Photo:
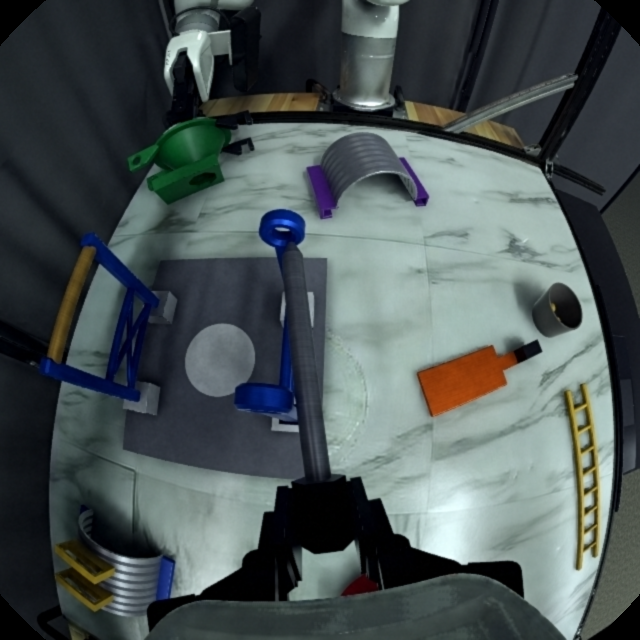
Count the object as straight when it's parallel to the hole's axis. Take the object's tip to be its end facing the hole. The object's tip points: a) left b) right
a
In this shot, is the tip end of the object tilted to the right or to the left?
It's tilted to the left.
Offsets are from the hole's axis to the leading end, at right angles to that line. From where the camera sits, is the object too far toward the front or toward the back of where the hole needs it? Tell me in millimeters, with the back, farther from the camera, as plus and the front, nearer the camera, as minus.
-3 mm
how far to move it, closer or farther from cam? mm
farther, 3 mm
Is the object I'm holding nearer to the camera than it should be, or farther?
It's nearer than it should be.
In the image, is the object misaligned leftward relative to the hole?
No
